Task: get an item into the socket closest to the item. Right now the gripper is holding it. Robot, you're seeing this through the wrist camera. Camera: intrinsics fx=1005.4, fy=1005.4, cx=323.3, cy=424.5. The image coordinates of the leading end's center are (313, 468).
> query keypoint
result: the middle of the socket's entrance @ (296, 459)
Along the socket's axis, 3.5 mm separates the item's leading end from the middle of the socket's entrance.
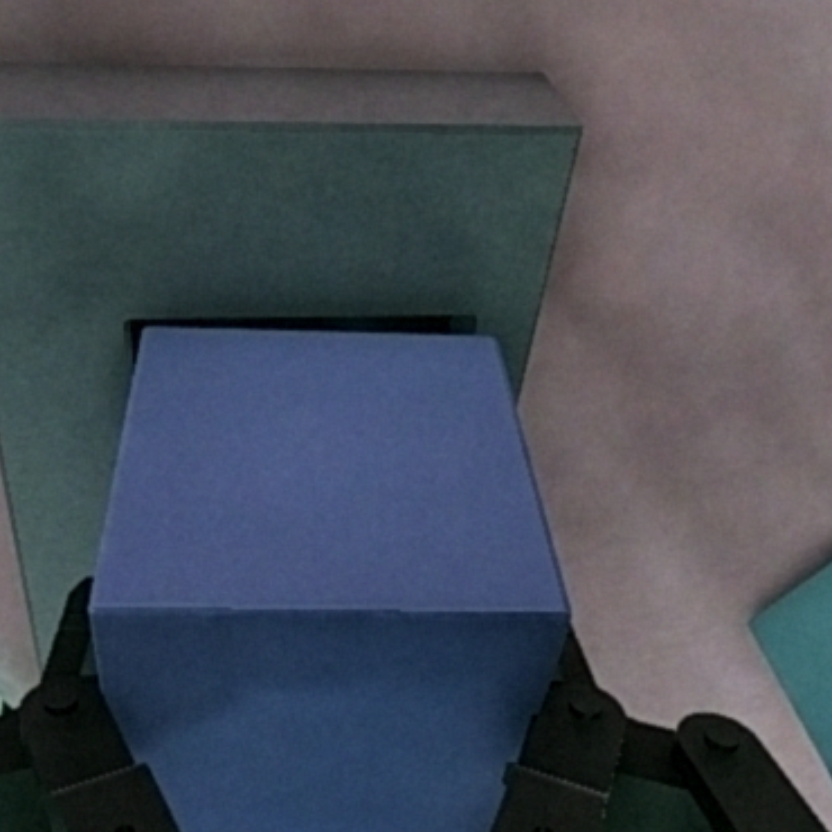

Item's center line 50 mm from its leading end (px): (318, 665)
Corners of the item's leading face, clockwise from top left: (142, 323), (498, 333), (448, 583), (162, 579)
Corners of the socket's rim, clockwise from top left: (123, 318), (479, 314), (430, 567), (143, 580)
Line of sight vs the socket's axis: 42°
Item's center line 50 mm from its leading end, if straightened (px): (344, 663)
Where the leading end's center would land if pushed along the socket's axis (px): (311, 457)
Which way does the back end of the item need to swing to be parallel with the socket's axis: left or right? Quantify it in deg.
Right, 5°
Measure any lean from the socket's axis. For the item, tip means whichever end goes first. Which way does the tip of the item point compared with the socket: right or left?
Right
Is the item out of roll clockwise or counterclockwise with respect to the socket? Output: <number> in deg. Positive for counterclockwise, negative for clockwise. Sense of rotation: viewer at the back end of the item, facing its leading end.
1
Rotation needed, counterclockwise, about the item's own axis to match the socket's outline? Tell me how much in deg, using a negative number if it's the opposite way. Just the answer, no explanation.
-1
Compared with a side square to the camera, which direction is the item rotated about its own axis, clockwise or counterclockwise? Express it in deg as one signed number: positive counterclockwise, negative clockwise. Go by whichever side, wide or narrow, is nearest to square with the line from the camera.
-4
